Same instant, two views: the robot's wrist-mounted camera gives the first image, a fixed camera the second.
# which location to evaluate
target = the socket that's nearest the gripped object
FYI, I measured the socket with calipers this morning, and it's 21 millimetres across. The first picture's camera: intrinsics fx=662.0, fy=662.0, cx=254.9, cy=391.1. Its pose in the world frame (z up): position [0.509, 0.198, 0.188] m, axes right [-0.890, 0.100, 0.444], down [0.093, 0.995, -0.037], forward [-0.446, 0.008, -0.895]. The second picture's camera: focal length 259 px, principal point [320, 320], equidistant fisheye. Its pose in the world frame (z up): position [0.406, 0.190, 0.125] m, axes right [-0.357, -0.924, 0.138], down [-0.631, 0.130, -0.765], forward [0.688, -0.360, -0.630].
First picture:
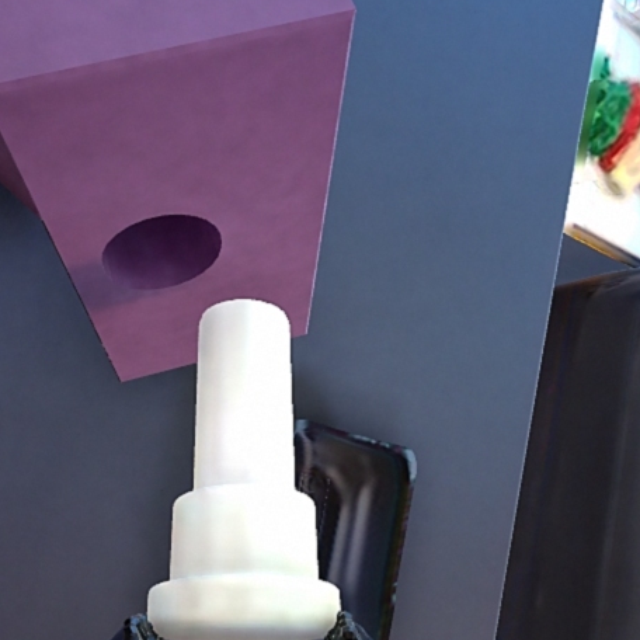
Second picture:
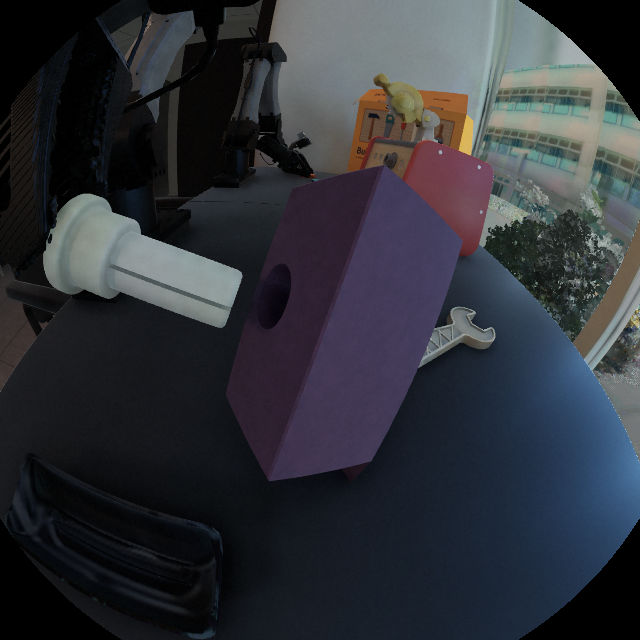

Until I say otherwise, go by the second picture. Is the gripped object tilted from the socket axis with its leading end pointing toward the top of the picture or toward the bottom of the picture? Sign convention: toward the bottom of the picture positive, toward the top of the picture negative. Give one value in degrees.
5
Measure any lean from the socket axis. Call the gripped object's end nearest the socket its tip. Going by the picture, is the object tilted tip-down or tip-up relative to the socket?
tip-down
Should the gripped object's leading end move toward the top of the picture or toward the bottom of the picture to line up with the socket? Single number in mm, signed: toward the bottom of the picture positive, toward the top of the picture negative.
-4.0
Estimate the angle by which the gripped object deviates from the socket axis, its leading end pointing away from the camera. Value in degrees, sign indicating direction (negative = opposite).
-15
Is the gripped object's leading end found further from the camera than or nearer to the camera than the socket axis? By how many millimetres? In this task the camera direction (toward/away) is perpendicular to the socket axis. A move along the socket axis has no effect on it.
9.9 mm nearer
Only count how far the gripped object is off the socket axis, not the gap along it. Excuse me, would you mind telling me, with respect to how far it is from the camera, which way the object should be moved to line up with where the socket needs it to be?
Farther from the camera
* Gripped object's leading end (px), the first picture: [244, 320]
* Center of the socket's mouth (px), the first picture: [162, 254]
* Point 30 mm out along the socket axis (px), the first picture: [206, 411]
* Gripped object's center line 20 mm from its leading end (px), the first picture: [244, 430]
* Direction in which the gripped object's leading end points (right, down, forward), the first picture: [-0.01, -0.90, 0.43]
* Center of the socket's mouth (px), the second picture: [272, 296]
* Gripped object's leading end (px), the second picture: [233, 300]
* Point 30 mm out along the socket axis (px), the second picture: [177, 269]
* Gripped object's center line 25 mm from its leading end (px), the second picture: [144, 268]
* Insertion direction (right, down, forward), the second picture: [0.78, 0.20, 0.59]
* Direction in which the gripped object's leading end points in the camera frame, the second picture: [0.88, 0.32, 0.36]
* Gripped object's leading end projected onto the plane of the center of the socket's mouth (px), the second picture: [283, 313]
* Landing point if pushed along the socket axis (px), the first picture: [221, 249]
